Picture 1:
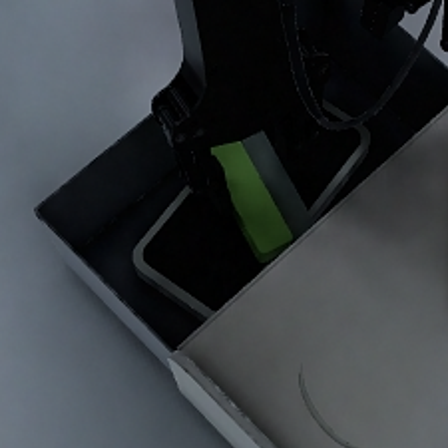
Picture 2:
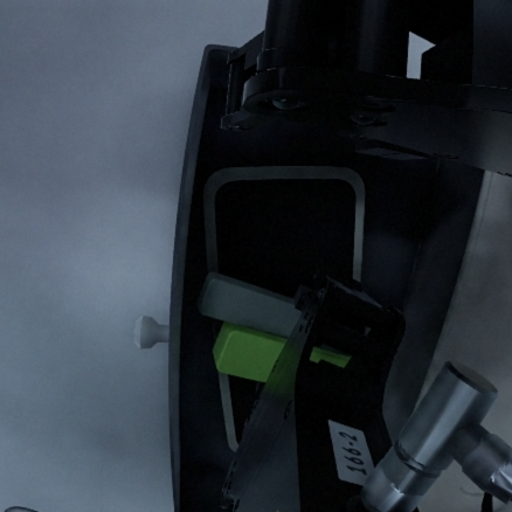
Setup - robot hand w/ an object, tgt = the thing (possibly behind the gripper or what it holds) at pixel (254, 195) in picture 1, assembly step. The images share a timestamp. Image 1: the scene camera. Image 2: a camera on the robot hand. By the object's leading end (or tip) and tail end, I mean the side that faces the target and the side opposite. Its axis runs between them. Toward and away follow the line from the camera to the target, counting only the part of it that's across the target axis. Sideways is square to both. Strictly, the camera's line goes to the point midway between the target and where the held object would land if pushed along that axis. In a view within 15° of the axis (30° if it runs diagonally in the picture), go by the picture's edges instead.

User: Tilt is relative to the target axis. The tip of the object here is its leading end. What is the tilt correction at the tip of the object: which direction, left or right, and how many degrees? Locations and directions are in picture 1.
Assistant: Right, 2°

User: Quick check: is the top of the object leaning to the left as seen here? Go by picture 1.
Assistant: No.

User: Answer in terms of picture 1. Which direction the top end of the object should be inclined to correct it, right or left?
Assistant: It should be inclined to the left.

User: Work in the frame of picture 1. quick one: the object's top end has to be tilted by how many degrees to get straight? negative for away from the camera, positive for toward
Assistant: -5°
